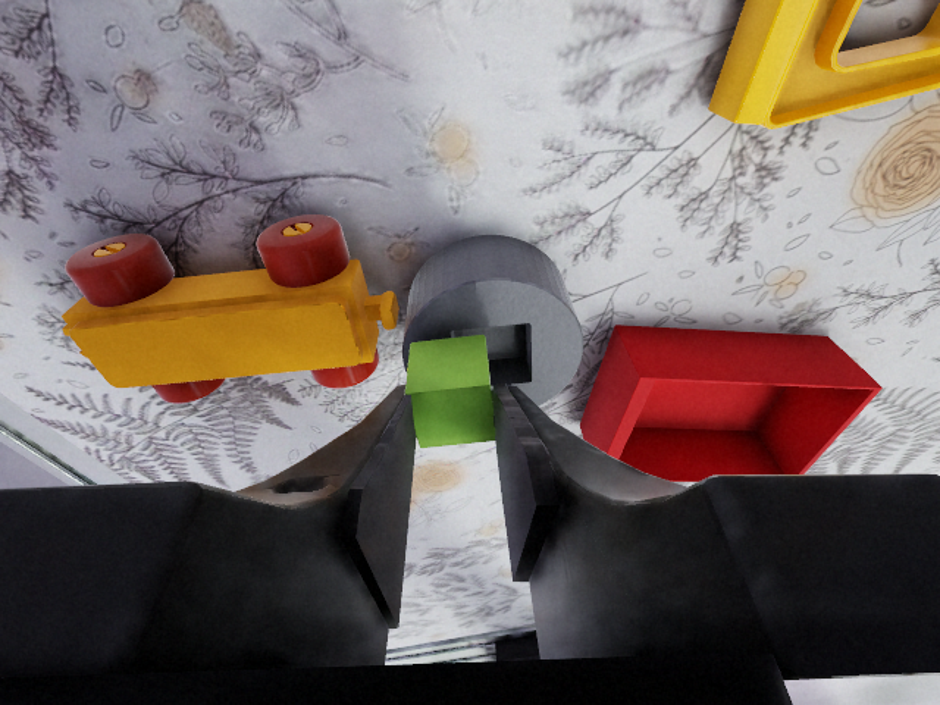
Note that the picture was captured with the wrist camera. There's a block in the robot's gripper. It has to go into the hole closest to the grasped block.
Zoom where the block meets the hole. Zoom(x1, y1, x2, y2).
zoom(260, 260, 530, 530)
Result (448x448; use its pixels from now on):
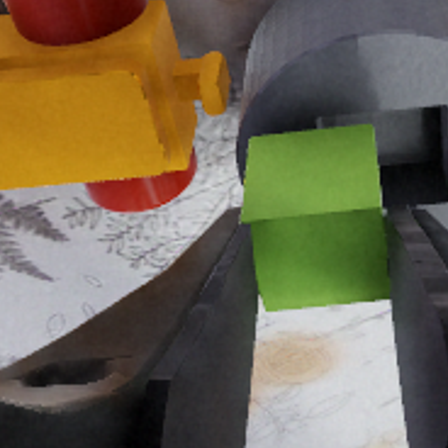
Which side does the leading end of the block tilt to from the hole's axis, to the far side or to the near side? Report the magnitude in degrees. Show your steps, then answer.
If it were straight, the block would be seen about 41° from end-on
It's seen about 40° from end-on
Its tail end leans 41 - 40 = 1° to the near side, so its leading end points to the far side
Answer: 1 degree to the far side
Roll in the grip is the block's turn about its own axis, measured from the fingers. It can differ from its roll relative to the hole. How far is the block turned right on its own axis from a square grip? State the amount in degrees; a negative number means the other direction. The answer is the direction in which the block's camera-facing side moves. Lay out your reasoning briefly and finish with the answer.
Across its leading end, its midline runs from (259, 182) to (378, 169)
Square in the fingers, that would run from (258, 176) to (378, 175)
So it's rolled about 7° left
Answer: -7
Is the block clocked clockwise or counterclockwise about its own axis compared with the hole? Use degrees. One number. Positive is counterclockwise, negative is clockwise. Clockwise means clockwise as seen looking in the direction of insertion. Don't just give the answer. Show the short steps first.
Across its leading end, its midline runs from (259, 182) to (378, 169)
Matched to the hole, that would run from (259, 181) to (378, 170)
So it's rolled about 1° counterclockwise
Answer: 1
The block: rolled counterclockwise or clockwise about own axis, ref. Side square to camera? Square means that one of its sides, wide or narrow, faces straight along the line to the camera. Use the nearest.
counterclockwise
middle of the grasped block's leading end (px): (318, 175)
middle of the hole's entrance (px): (386, 162)
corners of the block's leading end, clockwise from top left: (248, 135), (373, 121), (383, 213), (270, 225)
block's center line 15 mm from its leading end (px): (319, 225)
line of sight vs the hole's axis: 40 degrees
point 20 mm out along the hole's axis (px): (394, 228)
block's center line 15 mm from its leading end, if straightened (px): (319, 226)
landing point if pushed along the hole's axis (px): (318, 162)
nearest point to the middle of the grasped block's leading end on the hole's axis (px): (388, 175)
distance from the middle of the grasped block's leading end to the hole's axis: 14.5 mm
